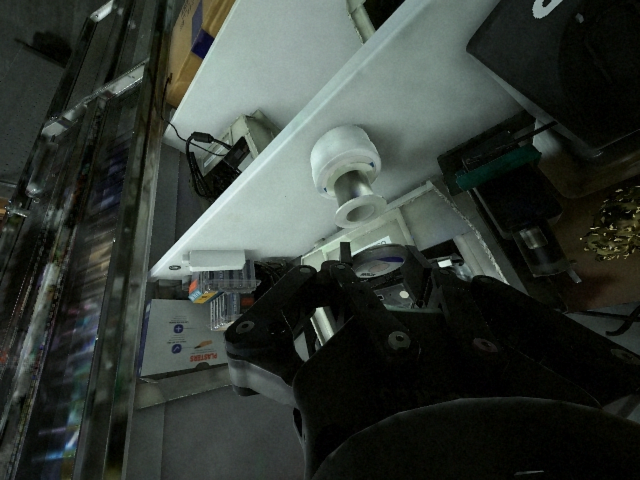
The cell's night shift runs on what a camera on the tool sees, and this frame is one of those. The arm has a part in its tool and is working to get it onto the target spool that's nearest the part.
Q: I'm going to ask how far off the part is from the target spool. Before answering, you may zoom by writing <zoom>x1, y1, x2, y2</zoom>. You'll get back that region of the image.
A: <zoom>290, 180, 420, 310</zoom>
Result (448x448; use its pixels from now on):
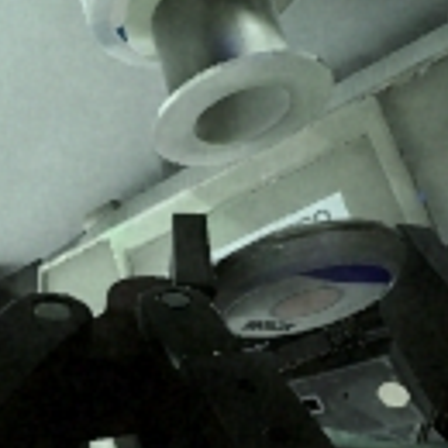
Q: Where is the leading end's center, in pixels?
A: [289, 253]
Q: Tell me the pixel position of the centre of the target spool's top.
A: [242, 117]
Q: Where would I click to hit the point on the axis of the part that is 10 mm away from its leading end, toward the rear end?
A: [304, 297]
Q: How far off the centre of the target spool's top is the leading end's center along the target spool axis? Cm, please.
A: 3.38 cm
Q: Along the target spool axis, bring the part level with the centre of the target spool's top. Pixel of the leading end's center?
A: [243, 117]
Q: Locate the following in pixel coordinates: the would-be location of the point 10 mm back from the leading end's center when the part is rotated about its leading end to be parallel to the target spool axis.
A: [305, 298]
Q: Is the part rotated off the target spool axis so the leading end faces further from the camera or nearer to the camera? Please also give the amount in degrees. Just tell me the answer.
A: 6° further
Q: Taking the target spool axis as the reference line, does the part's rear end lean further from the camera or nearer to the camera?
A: nearer
